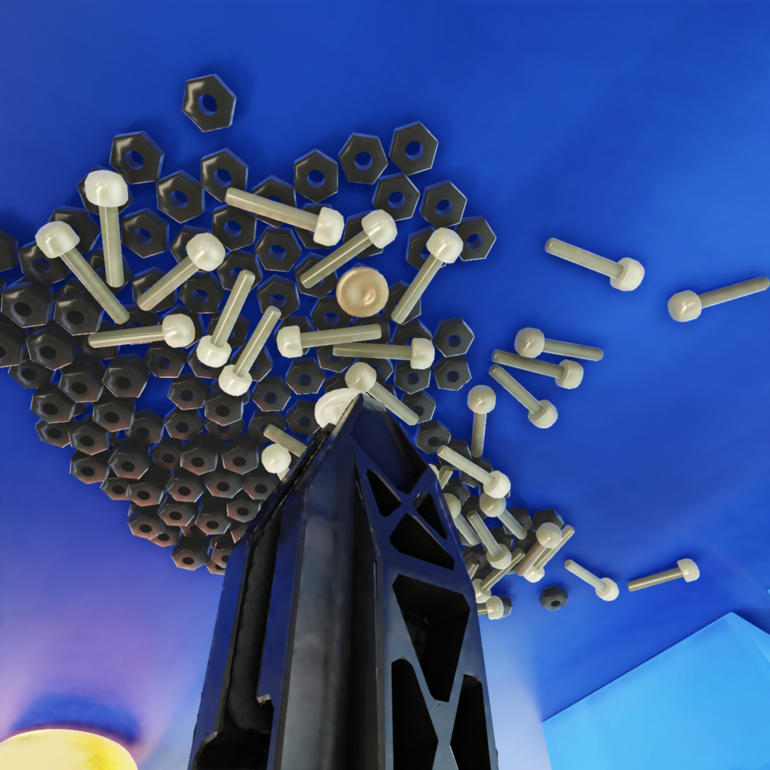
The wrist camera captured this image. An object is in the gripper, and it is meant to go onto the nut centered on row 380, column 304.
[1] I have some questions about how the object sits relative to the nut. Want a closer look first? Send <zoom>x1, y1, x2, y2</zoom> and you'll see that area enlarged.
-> <zoom>240, 320, 440, 520</zoom>
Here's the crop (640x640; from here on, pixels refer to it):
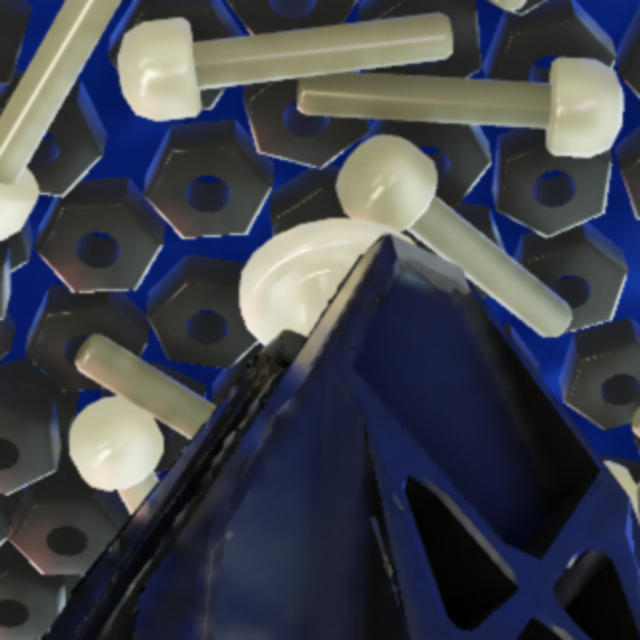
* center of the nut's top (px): [208, 193]
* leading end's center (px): [334, 281]
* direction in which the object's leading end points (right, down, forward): [-0.14, -0.73, 0.67]
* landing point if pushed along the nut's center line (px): [332, 191]
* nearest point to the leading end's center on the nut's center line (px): [199, 285]

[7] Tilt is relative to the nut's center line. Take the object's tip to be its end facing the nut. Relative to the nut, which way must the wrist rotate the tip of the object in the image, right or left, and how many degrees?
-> Right, 5 degrees

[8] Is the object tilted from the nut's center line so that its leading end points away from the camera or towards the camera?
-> towards
